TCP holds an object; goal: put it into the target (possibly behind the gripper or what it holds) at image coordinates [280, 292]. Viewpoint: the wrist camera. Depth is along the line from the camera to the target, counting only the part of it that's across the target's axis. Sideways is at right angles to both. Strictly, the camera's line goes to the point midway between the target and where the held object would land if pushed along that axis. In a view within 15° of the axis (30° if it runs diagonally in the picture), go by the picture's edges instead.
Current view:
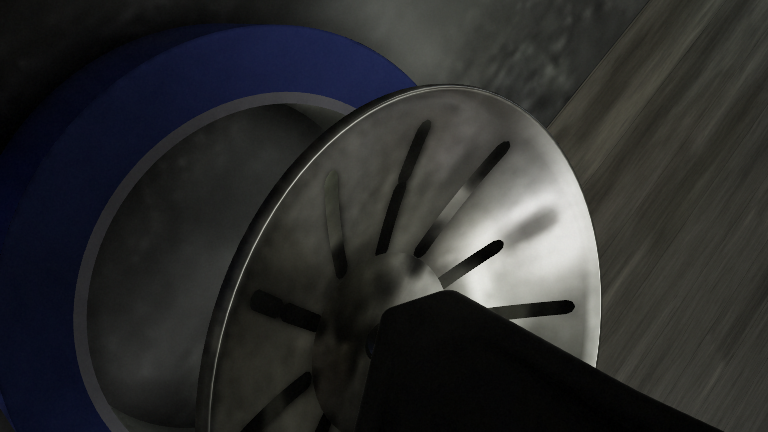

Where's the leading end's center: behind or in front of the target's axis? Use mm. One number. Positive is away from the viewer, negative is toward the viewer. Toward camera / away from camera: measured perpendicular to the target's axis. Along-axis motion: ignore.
-4.0
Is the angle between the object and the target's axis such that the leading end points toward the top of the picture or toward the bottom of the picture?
down
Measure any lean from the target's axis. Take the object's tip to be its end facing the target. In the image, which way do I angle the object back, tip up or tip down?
Tip up
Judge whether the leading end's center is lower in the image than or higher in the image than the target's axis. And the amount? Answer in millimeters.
higher, 0.6 mm
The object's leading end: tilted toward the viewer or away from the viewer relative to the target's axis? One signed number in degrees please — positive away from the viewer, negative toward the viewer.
-2
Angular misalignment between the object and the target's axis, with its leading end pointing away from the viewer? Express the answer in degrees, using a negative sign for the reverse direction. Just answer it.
-2
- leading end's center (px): (377, 341)
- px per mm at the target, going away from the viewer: 4.0
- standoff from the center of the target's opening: 36.6 mm
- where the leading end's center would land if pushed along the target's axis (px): (267, 281)
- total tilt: 7°
